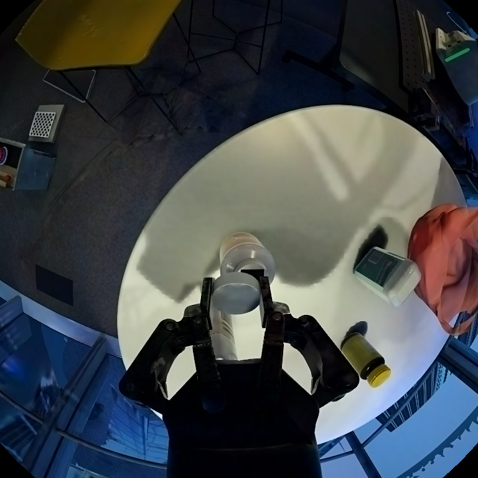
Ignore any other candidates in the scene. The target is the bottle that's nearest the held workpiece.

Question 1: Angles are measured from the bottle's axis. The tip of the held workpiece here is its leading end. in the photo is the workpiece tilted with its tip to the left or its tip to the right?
right
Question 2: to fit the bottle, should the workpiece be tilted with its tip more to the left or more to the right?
left
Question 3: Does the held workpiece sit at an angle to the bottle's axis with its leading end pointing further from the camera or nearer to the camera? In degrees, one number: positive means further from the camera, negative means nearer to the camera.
-22
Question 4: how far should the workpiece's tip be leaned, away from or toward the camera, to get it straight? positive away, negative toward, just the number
+22°
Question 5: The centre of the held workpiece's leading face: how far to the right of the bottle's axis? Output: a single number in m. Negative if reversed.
-0.0155
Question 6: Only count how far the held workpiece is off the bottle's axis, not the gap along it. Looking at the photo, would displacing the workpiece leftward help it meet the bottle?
No
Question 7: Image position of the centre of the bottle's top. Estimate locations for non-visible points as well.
(252, 280)
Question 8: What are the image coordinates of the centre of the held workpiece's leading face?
(235, 289)
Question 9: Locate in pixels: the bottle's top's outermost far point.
(256, 295)
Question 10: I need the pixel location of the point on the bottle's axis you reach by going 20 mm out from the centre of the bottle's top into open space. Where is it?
(255, 289)
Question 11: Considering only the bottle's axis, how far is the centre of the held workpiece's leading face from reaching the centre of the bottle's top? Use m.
0.0153 m
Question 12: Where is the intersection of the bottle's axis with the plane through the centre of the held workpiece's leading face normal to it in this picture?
(255, 287)
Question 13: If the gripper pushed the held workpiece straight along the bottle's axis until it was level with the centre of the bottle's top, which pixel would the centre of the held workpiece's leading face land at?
(234, 281)
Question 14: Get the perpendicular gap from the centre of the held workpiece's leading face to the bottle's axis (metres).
0.0159 m
